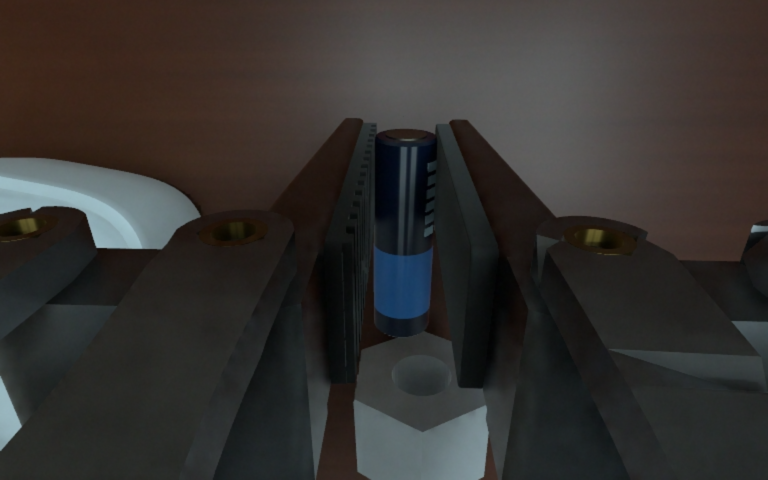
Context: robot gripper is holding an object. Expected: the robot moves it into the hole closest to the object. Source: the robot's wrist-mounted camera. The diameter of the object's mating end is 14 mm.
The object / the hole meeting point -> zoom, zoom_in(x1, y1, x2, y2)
zoom_in(200, 80, 590, 470)
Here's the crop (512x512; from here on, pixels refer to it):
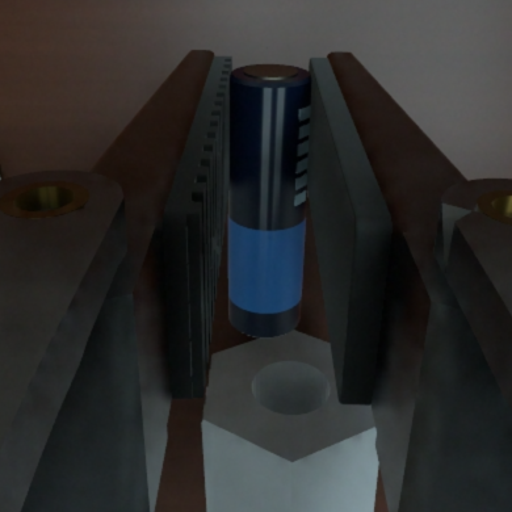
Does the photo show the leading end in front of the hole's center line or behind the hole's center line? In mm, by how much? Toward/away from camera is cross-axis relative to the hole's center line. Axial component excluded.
Behind, 6 mm
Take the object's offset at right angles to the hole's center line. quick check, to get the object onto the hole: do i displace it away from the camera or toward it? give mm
toward the camera, 6 mm
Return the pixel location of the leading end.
(264, 324)
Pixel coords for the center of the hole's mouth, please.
(290, 386)
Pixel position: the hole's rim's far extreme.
(290, 360)
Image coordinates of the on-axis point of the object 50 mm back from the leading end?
(270, 71)
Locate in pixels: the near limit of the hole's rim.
(291, 415)
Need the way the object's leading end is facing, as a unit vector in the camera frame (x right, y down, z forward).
[-0.01, 0.90, 0.43]
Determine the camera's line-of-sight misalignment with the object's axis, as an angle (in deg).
54 deg
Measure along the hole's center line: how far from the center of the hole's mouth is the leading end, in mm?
10 mm
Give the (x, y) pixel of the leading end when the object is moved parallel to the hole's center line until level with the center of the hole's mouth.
(264, 365)
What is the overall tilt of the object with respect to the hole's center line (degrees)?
2 deg
